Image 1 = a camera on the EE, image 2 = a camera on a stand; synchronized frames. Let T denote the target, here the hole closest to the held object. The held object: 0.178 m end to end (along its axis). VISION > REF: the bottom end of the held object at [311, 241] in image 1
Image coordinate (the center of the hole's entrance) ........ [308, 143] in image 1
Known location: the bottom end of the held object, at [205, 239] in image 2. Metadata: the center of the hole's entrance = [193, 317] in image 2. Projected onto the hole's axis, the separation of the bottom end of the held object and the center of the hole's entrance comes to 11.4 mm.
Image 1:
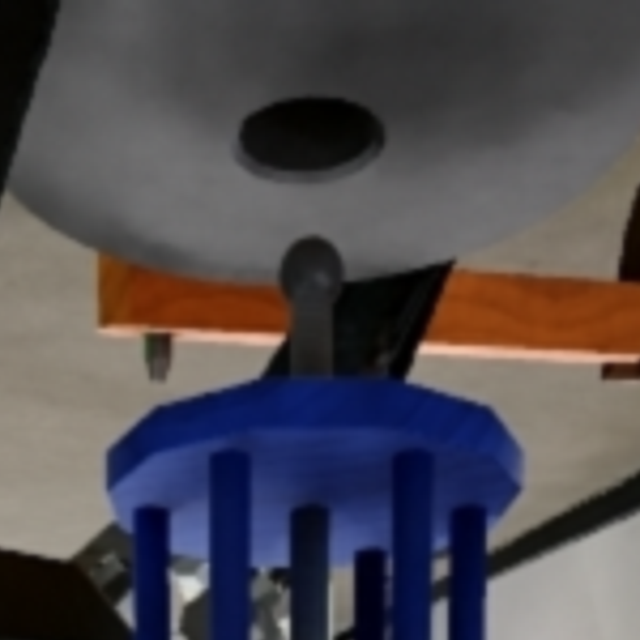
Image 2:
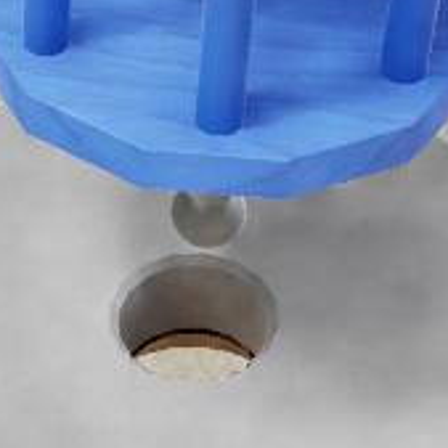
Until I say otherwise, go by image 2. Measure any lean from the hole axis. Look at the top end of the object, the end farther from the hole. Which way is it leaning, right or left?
Right
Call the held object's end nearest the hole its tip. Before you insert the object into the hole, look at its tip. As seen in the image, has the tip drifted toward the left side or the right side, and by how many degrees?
The left side, 3 degrees
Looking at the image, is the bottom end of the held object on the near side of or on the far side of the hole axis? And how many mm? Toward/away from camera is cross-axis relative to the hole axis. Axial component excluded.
1 mm to the far side
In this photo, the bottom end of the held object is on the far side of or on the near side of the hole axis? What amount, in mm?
1 mm to the far side
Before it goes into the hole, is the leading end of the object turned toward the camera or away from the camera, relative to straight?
toward
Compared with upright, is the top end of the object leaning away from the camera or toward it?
away
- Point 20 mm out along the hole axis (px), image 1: [307, 323]
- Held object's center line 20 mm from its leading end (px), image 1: [310, 411]
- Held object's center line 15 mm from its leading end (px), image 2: [215, 130]
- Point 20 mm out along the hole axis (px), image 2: [195, 192]
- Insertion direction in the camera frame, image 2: [0.04, 0.64, 0.76]
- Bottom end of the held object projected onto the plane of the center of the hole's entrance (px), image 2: [204, 308]
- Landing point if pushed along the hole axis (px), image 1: [311, 135]
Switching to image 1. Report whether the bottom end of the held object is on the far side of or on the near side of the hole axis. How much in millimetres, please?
2 mm to the near side
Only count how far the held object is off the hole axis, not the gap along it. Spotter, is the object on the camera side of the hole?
Yes
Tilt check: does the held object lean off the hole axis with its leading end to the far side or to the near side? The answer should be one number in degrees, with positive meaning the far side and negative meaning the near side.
+7
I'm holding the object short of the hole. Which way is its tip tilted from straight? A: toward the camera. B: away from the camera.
B
